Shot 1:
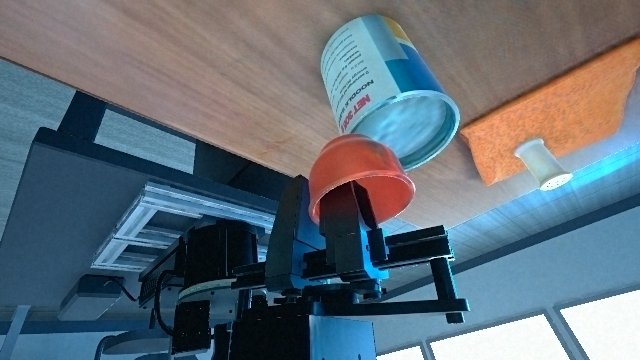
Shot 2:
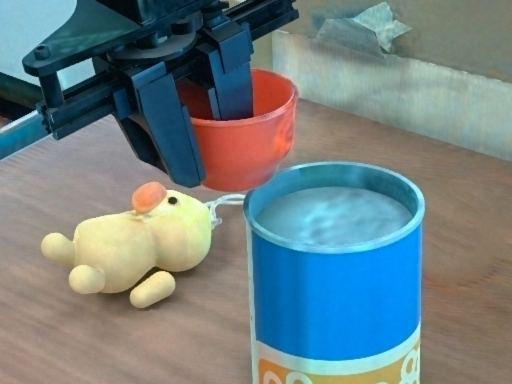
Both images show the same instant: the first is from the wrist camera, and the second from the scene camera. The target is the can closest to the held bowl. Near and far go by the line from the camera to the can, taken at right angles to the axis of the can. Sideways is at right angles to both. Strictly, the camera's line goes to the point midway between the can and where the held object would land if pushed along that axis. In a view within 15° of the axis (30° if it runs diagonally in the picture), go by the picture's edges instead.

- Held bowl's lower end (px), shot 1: [347, 152]
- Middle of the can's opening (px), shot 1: [401, 141]
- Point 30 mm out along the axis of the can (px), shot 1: [421, 185]
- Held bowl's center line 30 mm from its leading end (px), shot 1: [361, 202]
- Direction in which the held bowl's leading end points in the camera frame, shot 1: [-0.16, -0.80, 0.58]
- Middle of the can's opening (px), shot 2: [333, 202]
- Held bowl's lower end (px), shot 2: [235, 176]
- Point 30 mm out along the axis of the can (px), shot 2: [332, 125]
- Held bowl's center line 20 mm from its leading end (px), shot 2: [232, 125]
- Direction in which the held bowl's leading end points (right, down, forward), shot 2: [0.06, 0.89, 0.46]
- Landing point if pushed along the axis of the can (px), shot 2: [236, 198]
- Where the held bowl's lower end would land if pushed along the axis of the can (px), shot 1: [343, 139]

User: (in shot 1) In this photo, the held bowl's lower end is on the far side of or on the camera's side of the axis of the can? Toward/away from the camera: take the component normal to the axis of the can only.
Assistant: Camera's side

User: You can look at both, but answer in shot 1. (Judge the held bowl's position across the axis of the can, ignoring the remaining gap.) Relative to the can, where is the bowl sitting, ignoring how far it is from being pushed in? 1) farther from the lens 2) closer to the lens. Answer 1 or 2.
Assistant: 2

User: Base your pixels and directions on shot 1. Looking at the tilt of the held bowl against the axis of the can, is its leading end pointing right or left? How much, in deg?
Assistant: Right, 1 deg

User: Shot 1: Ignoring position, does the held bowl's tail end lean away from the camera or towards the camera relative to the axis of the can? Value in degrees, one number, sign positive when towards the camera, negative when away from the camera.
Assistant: 1

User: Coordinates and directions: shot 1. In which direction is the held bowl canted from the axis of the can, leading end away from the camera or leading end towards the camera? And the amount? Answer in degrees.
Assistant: Away, 1 deg

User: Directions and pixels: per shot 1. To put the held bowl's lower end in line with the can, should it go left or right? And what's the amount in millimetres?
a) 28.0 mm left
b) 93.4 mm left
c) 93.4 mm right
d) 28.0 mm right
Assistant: d

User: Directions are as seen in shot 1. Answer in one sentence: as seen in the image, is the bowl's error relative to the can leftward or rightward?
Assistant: Its error is leftward.

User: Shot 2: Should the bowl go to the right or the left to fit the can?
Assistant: It should go to the right.

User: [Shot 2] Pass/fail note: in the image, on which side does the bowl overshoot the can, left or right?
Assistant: Left
